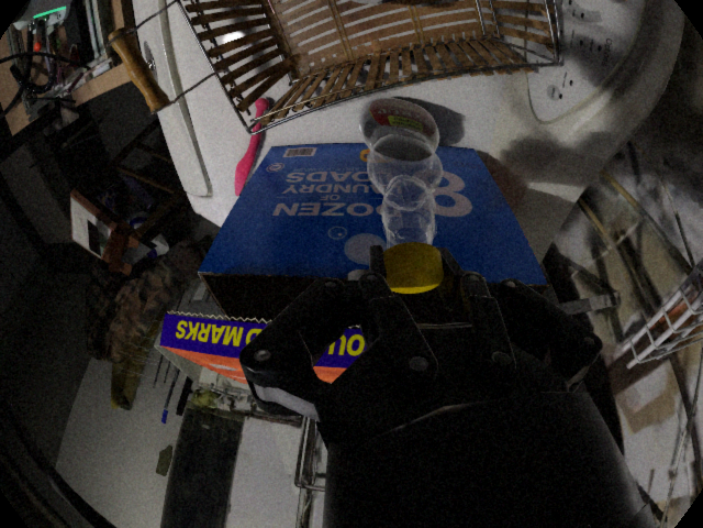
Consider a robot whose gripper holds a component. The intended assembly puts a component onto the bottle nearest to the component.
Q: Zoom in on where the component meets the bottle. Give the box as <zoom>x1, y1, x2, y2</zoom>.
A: <zoom>370, 200, 480, 310</zoom>
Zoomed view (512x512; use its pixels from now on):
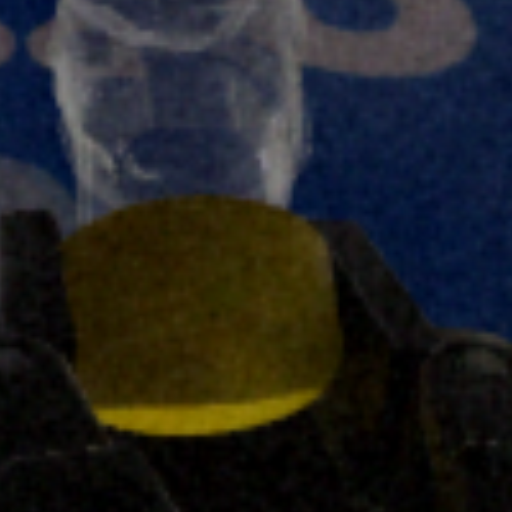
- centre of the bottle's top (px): x=184, y=202
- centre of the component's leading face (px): x=188, y=269
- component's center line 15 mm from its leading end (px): x=199, y=379
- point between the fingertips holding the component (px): x=174, y=275
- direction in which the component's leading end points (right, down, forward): [0.01, -0.87, 0.49]
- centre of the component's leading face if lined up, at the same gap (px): x=191, y=285
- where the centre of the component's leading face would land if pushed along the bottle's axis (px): x=181, y=186
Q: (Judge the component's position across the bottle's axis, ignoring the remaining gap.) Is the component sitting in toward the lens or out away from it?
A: in
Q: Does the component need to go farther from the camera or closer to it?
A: Farther from the camera, by 3 mm.
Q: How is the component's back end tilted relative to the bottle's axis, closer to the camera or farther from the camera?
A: farther
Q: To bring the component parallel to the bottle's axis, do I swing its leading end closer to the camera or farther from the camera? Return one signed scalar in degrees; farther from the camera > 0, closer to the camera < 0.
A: +14
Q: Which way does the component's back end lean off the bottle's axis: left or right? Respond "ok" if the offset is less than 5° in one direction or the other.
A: ok
